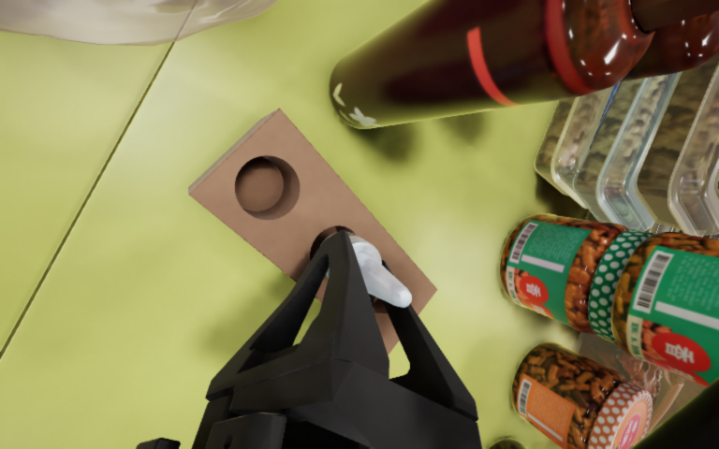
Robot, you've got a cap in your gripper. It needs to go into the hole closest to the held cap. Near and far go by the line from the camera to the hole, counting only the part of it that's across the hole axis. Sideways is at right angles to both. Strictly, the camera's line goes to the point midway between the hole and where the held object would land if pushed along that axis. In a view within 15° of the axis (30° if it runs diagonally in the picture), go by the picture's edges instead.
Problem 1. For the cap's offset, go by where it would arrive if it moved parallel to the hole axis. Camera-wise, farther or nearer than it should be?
Nearer
